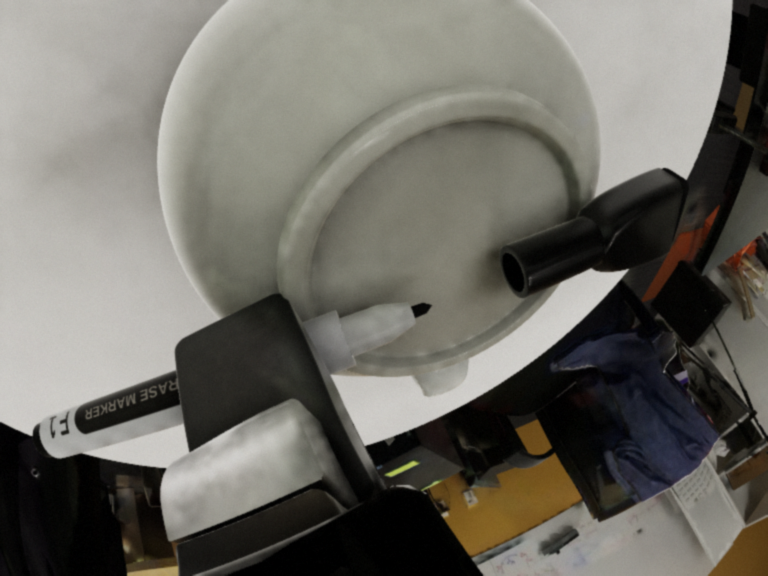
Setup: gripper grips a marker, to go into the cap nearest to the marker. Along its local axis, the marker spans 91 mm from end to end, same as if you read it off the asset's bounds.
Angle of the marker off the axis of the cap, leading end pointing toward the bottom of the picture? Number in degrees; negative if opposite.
0.2

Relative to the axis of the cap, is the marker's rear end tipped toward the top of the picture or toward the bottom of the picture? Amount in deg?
up, 0.2°

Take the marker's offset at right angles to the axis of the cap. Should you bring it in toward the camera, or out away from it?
In toward the camera

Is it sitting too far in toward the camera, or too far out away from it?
Too far out away from it

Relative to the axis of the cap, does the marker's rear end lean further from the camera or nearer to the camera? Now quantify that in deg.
nearer, 0.6°
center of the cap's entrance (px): (513, 272)
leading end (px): (432, 304)
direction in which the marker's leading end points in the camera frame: [0.93, -0.34, 0.11]

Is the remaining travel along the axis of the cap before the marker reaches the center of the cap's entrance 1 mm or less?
no
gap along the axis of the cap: 15 mm
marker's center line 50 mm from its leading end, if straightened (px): (177, 398)
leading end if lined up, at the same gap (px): (435, 303)
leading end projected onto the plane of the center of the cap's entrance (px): (508, 274)
